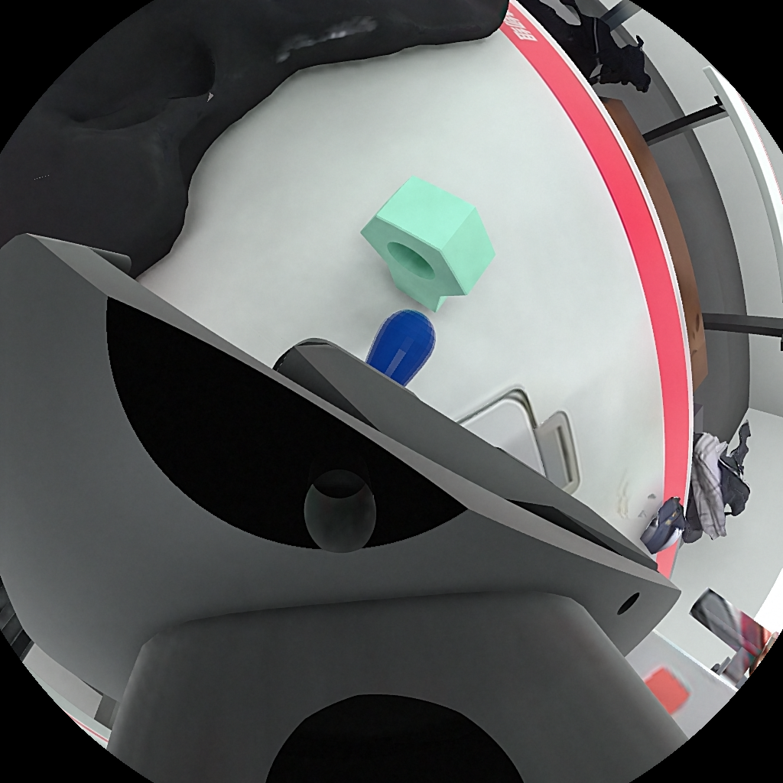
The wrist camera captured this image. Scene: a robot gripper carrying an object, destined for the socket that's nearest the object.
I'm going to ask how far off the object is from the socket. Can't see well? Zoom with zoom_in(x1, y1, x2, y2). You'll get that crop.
zoom_in(310, 210, 540, 440)
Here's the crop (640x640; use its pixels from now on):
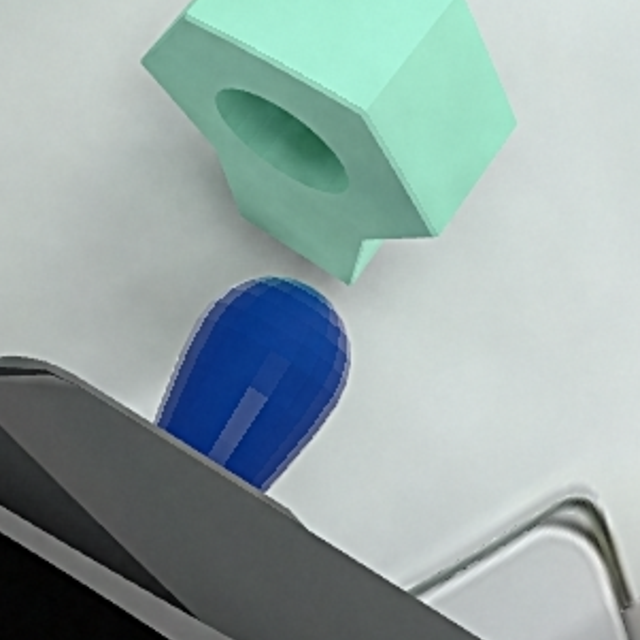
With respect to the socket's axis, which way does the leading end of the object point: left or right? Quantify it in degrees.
left, 5°
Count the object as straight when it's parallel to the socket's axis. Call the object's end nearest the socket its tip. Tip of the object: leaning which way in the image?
Left
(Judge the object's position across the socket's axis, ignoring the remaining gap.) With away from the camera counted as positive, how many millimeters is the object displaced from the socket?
-4 mm
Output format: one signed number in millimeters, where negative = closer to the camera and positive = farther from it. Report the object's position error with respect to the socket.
-4
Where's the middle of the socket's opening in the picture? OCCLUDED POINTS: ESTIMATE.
[281, 142]
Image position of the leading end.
[311, 289]
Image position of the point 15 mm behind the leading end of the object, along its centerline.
[253, 385]
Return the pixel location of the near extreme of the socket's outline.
[294, 116]
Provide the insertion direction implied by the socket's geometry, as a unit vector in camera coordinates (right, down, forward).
[0.58, -0.81, -0.03]
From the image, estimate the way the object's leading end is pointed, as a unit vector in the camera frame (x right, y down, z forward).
[0.51, -0.86, -0.03]
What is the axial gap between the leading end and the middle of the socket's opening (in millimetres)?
15 mm
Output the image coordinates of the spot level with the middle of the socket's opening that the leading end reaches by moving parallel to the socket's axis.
[375, 200]
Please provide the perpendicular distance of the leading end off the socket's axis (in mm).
16 mm
